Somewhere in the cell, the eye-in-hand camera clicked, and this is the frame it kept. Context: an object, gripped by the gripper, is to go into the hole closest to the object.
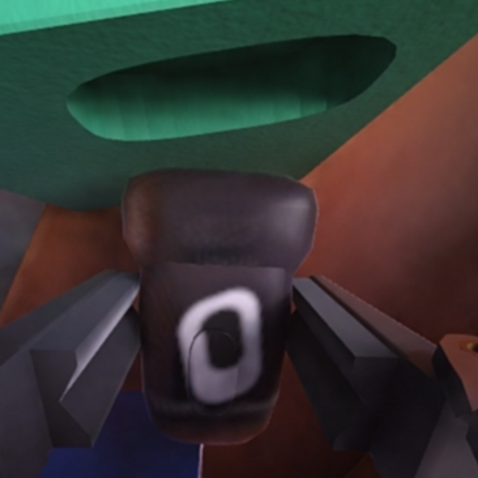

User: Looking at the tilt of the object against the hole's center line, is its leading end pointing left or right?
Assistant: right
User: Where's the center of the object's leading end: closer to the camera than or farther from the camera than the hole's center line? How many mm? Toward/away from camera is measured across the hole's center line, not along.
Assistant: farther, 25 mm
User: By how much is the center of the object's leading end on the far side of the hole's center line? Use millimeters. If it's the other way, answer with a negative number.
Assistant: +25
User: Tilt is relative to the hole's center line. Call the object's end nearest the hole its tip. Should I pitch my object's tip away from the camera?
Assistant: Yes.
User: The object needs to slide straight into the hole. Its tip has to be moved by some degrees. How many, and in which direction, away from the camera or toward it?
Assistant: 7 degrees, away from the camera.
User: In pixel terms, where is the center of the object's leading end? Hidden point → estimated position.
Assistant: x=222, y=173
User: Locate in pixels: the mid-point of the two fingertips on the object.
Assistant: x=214, y=303
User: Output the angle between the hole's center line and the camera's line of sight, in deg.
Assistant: 68°
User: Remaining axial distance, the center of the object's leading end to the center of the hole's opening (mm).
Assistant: 7 mm
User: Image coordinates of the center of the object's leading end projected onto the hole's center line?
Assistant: x=232, y=139
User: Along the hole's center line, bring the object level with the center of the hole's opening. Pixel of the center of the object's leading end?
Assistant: x=218, y=145
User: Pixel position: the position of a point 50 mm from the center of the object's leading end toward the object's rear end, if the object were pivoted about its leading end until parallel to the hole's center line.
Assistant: x=243, y=344
